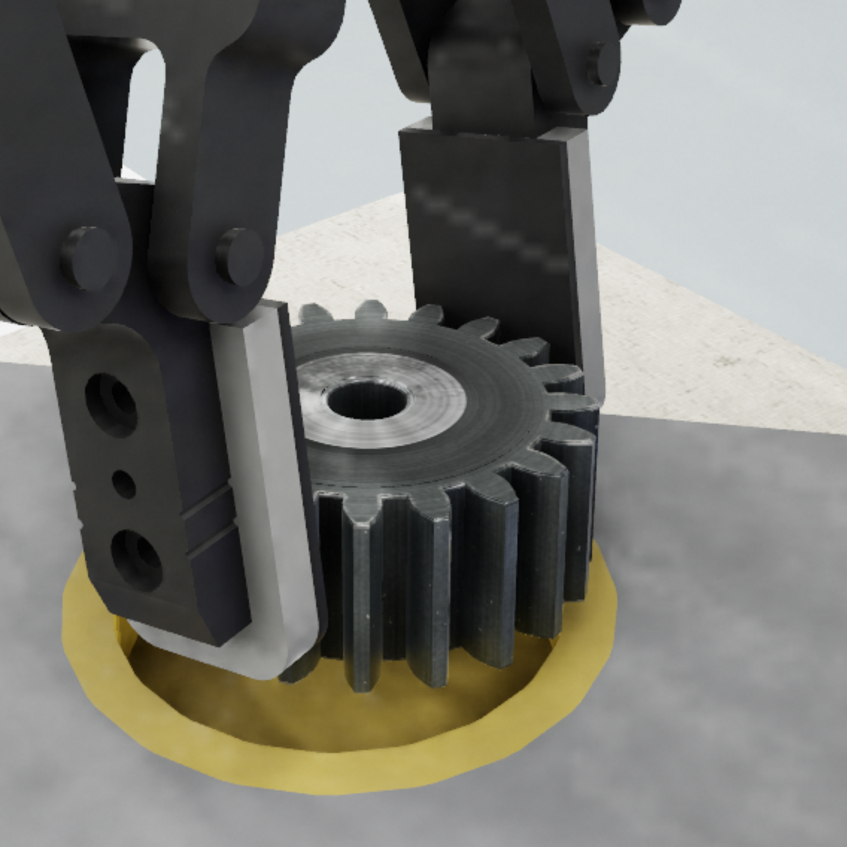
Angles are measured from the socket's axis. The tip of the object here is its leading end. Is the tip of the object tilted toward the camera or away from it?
toward
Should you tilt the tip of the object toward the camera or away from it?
away
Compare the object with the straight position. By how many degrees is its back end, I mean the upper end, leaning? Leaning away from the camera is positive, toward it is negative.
+4°
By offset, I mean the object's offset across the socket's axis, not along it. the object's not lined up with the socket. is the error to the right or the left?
to the right
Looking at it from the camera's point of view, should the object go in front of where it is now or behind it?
front
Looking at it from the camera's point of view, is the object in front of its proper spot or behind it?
behind
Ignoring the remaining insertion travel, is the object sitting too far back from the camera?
Yes.
